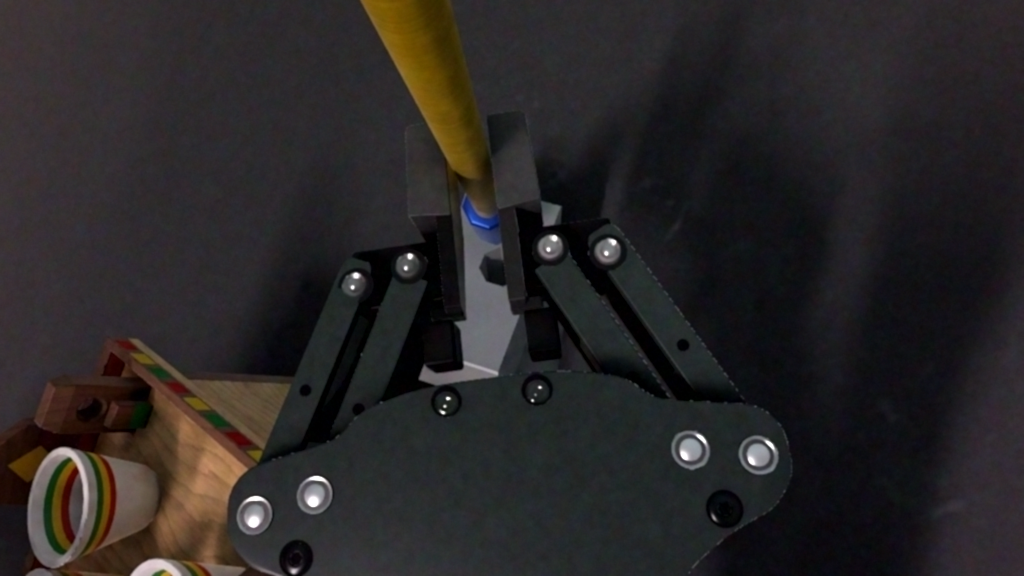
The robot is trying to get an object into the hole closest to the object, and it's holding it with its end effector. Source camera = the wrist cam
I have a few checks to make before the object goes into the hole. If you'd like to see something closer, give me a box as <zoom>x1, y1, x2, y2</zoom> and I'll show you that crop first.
<zoom>350, 0, 640, 290</zoom>
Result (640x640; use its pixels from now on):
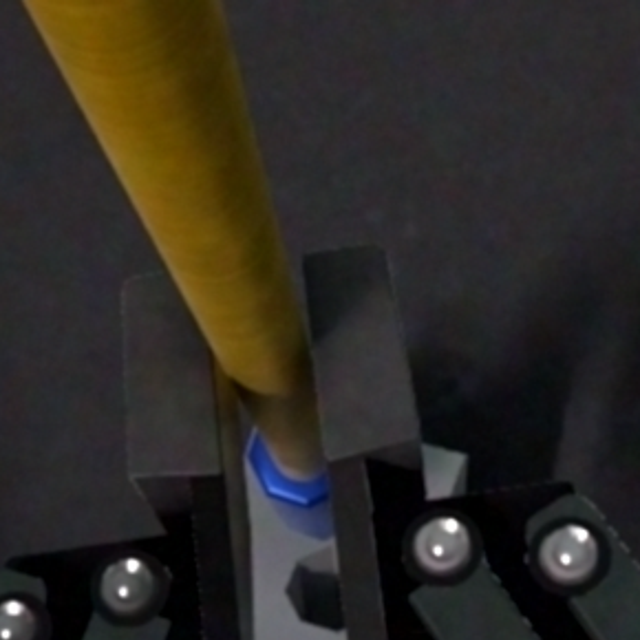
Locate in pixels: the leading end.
[320, 494]
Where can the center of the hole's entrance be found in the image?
[334, 587]
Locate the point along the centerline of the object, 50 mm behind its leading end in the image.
[299, 438]
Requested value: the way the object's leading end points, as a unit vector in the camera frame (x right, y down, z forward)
[0.03, 0.04, 1.00]
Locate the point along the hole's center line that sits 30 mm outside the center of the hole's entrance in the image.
[325, 486]
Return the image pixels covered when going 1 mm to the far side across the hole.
5.3
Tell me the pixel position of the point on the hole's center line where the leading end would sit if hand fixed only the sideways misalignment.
[330, 537]
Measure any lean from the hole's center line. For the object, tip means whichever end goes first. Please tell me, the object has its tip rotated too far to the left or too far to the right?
Too far to the right.
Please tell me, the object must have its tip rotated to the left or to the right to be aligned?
To the left.
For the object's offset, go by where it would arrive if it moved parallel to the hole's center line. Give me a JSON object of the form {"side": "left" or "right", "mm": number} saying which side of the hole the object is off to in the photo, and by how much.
{"side": "left", "mm": 0.9}
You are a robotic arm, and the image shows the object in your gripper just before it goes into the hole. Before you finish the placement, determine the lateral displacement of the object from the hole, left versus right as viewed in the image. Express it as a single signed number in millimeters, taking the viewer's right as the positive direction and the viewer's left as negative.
-0.9 mm
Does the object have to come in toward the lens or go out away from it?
in
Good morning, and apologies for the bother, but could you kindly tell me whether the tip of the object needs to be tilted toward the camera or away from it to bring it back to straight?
Toward
